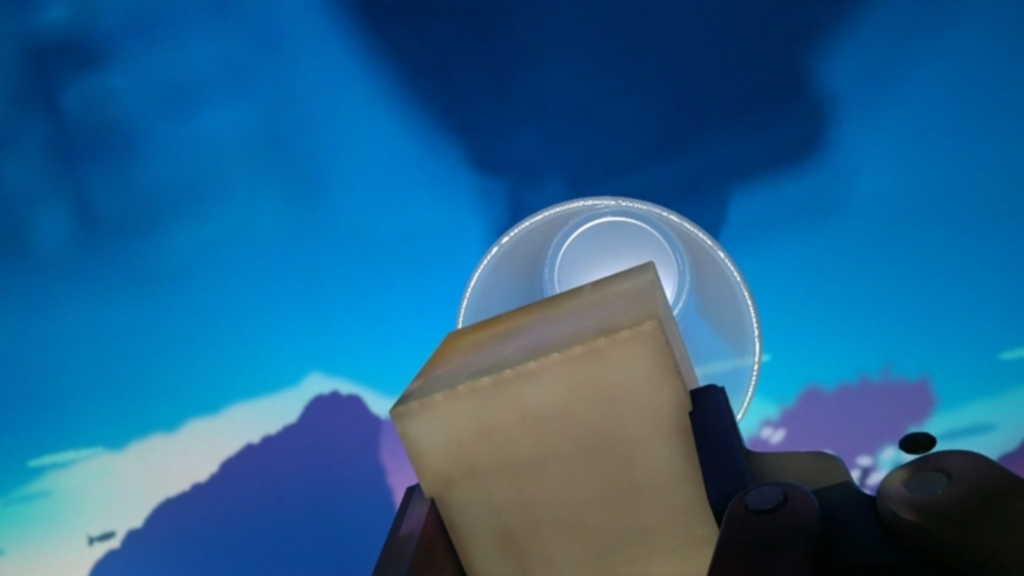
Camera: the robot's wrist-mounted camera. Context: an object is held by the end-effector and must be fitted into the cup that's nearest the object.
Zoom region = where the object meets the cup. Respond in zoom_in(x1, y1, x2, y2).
zoom_in(270, 26, 820, 576)
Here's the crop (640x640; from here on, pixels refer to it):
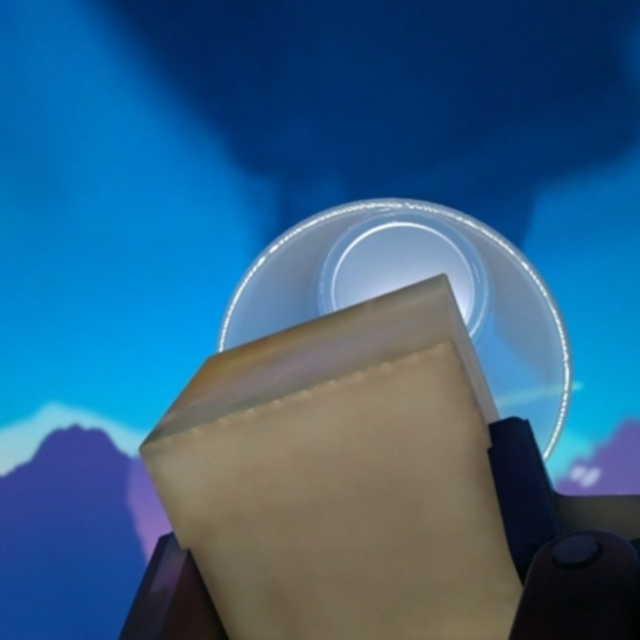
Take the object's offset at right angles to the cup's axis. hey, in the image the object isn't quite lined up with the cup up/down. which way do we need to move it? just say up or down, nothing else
down
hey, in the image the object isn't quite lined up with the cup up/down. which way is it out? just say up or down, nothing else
up
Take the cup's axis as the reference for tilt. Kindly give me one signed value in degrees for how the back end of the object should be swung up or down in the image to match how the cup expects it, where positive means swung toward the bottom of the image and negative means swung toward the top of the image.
-2°
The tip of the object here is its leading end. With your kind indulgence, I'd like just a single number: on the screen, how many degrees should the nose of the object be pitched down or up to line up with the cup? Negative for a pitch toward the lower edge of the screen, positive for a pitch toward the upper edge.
-2°
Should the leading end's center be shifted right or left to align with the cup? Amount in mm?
Right, 1.6 mm
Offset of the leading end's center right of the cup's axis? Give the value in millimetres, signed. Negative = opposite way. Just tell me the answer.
-1.6
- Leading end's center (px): (368, 432)
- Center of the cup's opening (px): (388, 378)
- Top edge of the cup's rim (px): (392, 207)
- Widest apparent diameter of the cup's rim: 342 px
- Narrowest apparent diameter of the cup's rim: 325 px
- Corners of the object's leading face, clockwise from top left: (206, 356), (445, 271), (533, 508), (298, 578)
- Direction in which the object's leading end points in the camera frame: [0.14, -0.22, 0.96]
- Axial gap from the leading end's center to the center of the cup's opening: 56.4 mm
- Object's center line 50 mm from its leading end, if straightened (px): (347, 536)
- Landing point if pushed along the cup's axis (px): (382, 362)
